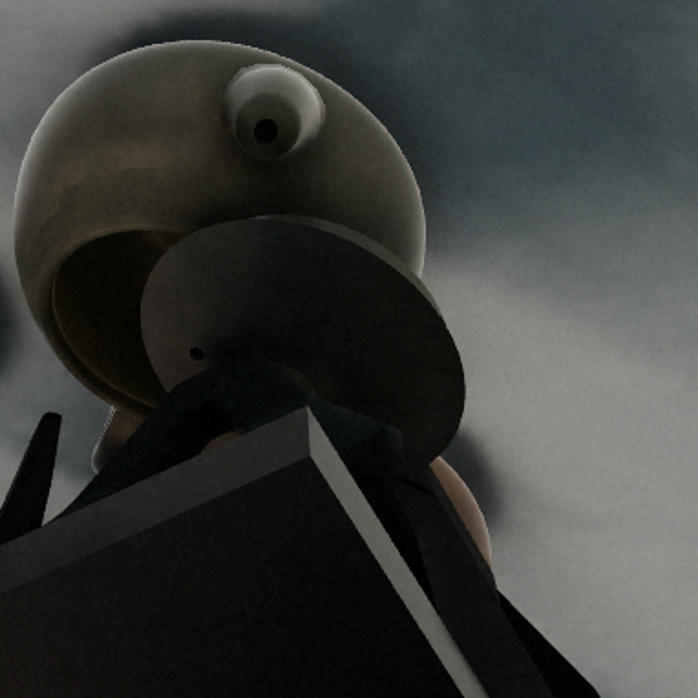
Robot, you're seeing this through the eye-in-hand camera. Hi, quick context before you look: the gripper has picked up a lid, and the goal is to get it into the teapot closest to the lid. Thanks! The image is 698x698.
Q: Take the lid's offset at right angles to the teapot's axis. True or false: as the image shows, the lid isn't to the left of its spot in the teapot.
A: True
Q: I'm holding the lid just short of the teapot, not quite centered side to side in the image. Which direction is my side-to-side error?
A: Rightward.
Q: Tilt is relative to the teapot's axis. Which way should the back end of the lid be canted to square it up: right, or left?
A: It should be canted right.
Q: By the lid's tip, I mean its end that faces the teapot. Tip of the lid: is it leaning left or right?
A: Right.
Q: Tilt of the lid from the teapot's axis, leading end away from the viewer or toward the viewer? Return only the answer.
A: away
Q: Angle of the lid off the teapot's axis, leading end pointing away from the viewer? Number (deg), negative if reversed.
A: 2
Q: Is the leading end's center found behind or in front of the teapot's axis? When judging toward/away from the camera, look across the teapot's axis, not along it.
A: in front
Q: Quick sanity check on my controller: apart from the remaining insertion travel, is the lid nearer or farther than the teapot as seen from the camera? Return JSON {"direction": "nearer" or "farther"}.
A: {"direction": "nearer"}
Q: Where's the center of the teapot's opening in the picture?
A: (178, 336)
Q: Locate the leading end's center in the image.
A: (314, 329)
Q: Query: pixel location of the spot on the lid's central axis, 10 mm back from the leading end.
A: (293, 369)
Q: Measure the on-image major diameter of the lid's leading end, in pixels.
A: 281
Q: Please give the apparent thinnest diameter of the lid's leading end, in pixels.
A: 203
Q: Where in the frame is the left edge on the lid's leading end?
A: (188, 271)
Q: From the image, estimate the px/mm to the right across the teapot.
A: 5.8
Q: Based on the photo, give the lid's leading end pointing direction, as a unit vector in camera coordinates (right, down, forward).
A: [0.34, -0.60, 0.72]
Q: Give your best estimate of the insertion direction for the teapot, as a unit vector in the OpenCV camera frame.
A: [0.22, -0.68, 0.70]
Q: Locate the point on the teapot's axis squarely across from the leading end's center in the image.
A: (168, 360)
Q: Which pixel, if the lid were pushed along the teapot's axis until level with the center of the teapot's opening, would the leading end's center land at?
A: (322, 304)
